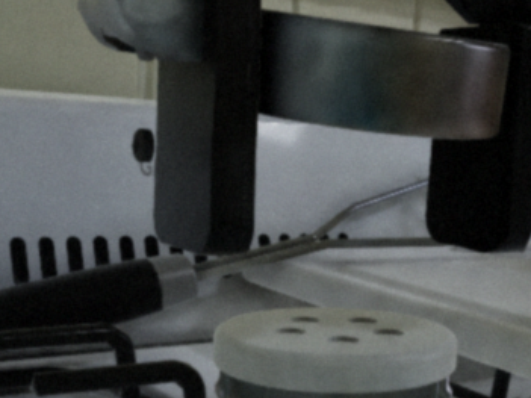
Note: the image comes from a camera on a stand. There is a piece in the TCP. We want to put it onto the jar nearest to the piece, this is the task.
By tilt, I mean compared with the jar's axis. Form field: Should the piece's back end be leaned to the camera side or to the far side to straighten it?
The back end should be leaned 6° to the far side.

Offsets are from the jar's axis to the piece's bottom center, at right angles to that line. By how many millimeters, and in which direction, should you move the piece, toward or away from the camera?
4 mm away from the camera

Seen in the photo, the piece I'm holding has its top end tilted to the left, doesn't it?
No

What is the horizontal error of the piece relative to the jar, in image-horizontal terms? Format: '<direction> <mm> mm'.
right 2 mm

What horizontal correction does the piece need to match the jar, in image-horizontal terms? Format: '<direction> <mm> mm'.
left 2 mm
